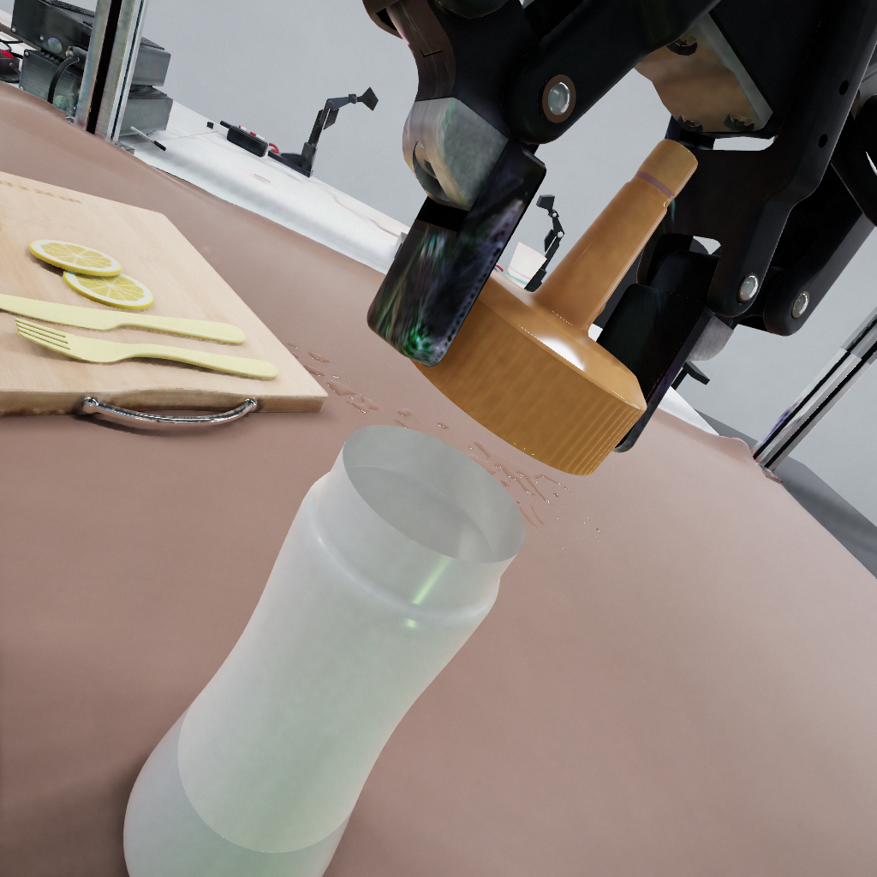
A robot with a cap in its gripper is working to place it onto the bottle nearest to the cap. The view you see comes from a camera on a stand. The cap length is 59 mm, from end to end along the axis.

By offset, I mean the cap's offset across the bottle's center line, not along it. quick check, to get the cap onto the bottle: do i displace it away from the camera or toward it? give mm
toward the camera, 6.1 mm
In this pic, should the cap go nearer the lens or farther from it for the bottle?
Nearer
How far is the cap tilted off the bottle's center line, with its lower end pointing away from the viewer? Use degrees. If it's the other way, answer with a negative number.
-5
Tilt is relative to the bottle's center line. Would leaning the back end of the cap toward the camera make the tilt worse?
No
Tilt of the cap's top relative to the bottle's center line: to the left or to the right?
Right
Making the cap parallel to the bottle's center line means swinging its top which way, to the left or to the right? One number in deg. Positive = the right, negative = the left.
-5
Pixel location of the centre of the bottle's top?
[412, 528]
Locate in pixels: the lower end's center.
[497, 396]
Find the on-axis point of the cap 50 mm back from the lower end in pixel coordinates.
[648, 194]
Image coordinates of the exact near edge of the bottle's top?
[375, 587]
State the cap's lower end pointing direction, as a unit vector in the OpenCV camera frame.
[-0.55, 0.76, 0.33]
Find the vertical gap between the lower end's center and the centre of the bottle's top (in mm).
37.7 mm
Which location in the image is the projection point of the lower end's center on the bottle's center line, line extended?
[489, 402]
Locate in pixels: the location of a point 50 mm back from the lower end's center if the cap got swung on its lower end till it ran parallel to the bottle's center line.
[631, 179]
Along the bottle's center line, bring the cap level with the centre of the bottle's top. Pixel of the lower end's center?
[422, 518]
